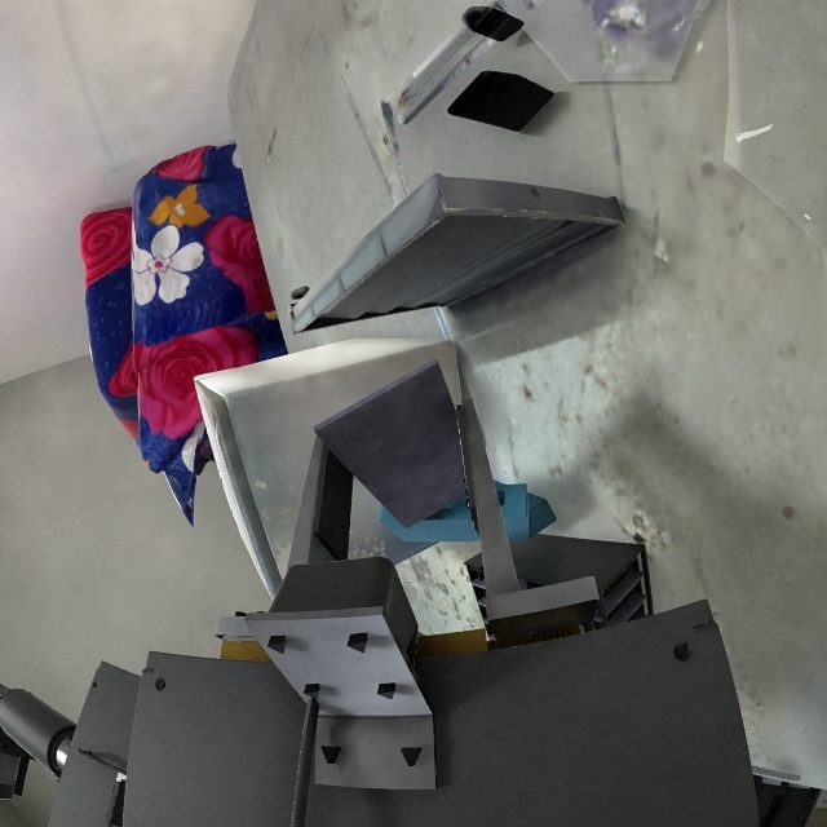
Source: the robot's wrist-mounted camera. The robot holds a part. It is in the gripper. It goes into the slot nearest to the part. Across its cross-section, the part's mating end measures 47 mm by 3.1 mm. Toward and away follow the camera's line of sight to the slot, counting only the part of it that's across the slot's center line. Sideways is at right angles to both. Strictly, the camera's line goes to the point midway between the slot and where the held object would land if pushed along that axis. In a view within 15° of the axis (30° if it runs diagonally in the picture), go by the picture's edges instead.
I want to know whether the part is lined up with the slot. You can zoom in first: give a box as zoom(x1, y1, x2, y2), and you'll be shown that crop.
zoom(320, 330, 530, 540)
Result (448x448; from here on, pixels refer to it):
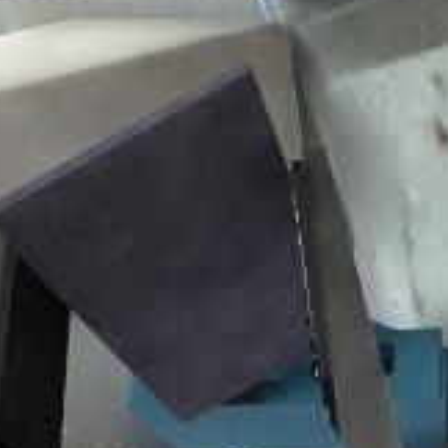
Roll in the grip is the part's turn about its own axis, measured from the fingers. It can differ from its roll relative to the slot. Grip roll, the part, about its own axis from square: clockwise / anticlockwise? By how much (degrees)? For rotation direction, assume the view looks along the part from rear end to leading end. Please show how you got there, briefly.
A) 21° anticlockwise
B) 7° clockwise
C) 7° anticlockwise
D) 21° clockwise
Across its leading end, its midline runs from (181, 421) to (342, 331)
Square in the fingers, that would run from (173, 392) to (353, 360)
So it's rolled about 21° anticlockwise
Answer: A
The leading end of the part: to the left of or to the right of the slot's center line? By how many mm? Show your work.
Leading end at (262, 377), slot at (290, 362)
Gap along the axis ≈ 1.6 mm
Pushed straight in, it lands at (263, 379)
Its miss has a component of 32.1 px to the left
Scale that way ≈ 3.97 px/mm
Offset = 32.1 / 3.97 = 8.1 mm
Answer: left, 8.1 mm
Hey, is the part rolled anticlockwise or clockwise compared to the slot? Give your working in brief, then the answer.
Across its leading end, its midline runs from (181, 421) to (342, 331)
Matched to the slot, that would run from (173, 378) to (354, 374)
So it's rolled about 30° anticlockwise
Answer: anticlockwise
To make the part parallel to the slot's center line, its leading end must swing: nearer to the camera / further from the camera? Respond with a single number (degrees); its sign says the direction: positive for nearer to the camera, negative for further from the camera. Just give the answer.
-1
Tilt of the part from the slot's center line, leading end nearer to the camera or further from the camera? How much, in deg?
nearer, 1°
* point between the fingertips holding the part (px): (172, 232)
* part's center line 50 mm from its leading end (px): (211, 295)
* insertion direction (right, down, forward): [0.26, 0.51, 0.82]
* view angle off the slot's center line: 22°
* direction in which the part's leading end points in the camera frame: [0.26, 0.52, 0.81]
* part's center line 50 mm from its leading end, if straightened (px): (212, 298)
